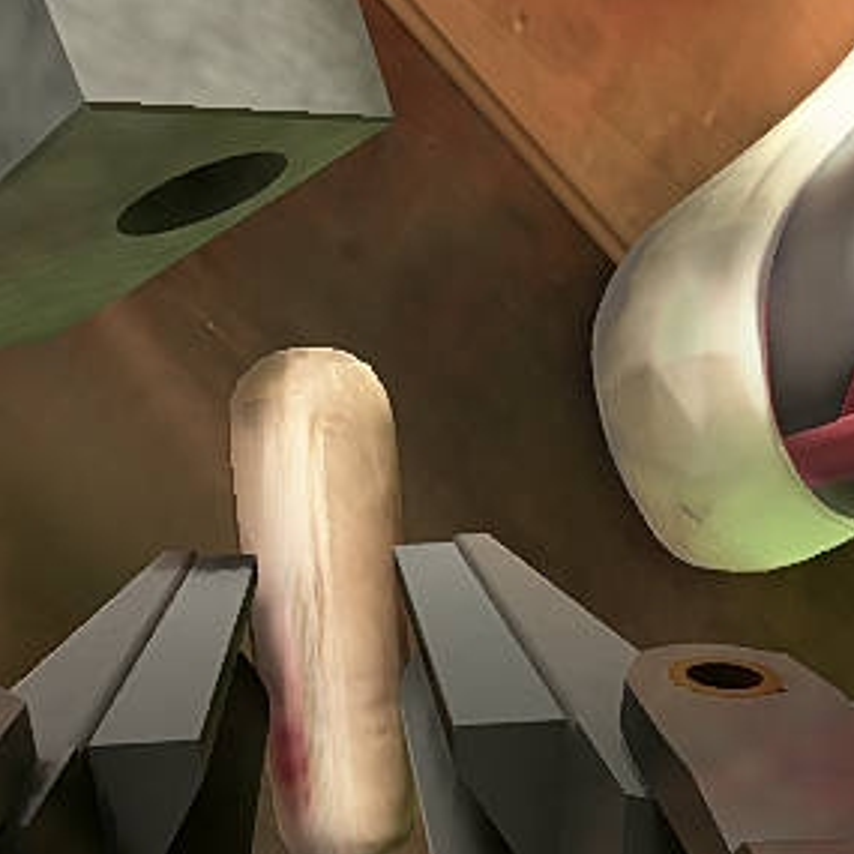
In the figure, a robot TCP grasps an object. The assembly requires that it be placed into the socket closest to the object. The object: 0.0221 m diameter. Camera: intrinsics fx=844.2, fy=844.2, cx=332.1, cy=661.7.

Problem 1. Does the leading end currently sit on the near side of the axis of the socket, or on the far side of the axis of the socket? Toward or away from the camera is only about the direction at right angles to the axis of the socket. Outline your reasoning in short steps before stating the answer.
Leading end at (302, 351), socket at (202, 196)
Gap along the axis ≈ 23.2 mm
Pushed straight in, it lands at (232, 159)
Its miss has a component of 21.7 px to the near side
Scale that way ≈ 2.29 px/mm
Offset = 21.7 / 2.29 = 9.5 mm
Final answer: near side
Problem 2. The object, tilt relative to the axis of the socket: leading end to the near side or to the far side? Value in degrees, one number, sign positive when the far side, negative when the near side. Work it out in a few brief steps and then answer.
If it were straight, the object would be seen about 86° from end-on
It's seen about 82° from end-on
Its back end leans 86 - 82 = 4° to the near side, so its leading end points to the far side
Final answer: 4
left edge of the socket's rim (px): (117, 231)
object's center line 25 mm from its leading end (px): (320, 547)
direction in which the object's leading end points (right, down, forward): [-0.09, -0.97, -0.21]
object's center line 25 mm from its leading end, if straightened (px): (368, 535)
